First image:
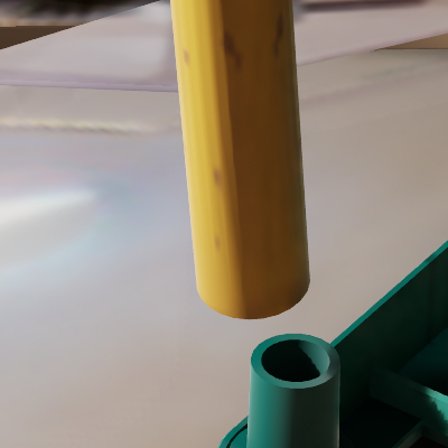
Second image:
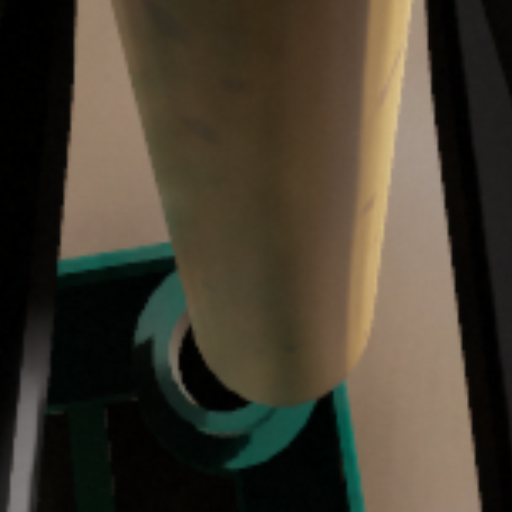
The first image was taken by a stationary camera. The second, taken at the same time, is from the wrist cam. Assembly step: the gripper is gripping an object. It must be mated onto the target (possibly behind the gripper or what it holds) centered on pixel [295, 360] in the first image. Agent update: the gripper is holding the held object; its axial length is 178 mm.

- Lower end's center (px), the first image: (253, 280)
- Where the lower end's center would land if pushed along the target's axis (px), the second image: (281, 311)
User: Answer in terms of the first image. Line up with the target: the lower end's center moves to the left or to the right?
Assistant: Right
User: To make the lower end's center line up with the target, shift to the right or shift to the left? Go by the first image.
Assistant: Right
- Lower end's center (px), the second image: (281, 303)
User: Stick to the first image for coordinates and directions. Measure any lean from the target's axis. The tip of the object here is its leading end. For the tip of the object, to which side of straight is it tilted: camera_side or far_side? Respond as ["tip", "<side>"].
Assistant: ["tip", "far_side"]
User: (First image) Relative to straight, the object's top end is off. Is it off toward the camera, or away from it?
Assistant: toward
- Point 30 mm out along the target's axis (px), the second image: (214, 339)
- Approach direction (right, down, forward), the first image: [-0.05, 0.78, 0.62]
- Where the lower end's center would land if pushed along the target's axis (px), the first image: (251, 354)
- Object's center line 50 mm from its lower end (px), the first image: (235, 52)
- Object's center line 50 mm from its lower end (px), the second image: (274, 195)
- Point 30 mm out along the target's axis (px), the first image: (299, 221)
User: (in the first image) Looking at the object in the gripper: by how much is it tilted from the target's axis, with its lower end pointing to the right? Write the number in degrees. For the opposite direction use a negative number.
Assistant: 4
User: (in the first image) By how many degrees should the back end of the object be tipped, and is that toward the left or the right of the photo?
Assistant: 4°, toward the right.
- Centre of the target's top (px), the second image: (222, 351)
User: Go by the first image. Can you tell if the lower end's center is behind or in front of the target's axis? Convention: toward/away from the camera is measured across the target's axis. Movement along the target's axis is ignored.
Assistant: Behind
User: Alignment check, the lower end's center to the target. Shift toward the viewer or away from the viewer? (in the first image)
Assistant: Toward
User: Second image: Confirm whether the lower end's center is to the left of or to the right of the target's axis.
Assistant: Right
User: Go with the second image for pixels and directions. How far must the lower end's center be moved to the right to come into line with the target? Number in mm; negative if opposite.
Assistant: -6.7
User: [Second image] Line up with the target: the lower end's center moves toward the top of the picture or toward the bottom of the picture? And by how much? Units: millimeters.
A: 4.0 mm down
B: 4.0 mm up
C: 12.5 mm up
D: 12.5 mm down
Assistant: A
